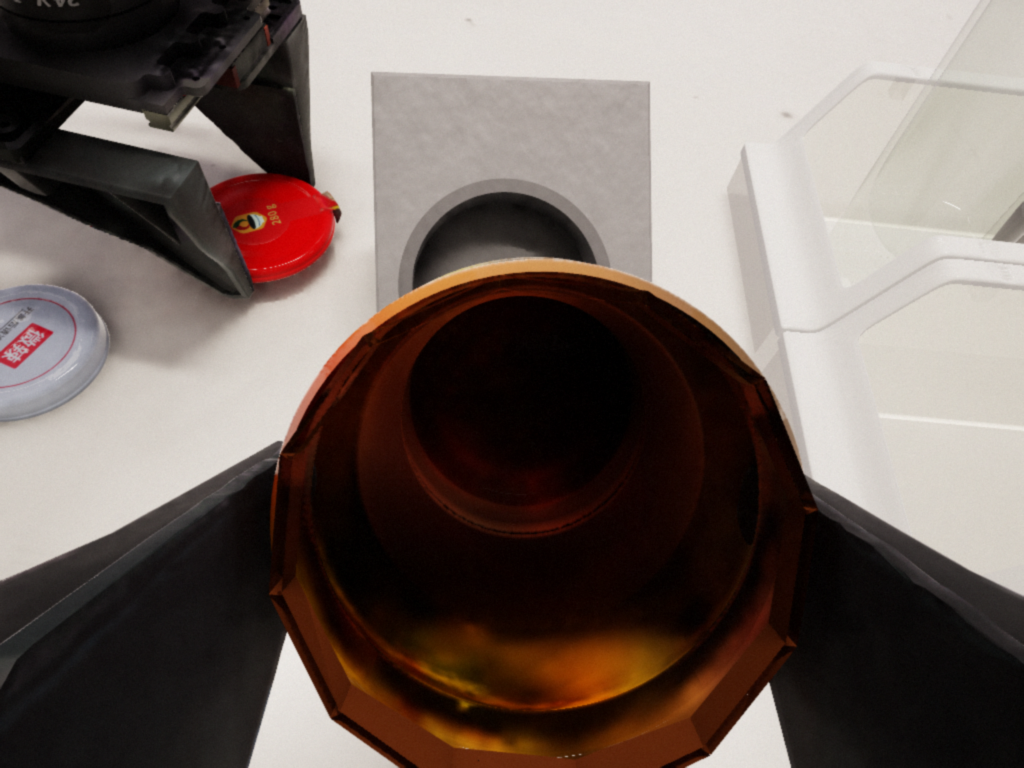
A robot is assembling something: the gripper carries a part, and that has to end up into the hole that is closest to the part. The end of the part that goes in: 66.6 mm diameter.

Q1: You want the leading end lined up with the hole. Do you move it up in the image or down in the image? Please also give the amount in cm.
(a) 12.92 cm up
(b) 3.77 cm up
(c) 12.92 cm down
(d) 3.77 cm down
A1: b
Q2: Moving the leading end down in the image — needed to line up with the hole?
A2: No
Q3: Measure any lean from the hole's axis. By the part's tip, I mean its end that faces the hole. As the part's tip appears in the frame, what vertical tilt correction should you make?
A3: Tip tilted down
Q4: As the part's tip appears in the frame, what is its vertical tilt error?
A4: Tip tilted up
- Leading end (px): (520, 395)
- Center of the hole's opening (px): (507, 287)
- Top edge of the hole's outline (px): (507, 192)
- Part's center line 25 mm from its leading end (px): (522, 406)
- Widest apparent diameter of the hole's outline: 191 px
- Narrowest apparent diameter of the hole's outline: 186 px
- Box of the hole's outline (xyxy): [412, 192, 599, 382]
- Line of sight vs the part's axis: 7°
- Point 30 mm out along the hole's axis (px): (519, 277)
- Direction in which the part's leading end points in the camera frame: [-0.01, -0.11, 0.99]
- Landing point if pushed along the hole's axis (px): (503, 390)
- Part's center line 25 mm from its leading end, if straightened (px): (533, 399)
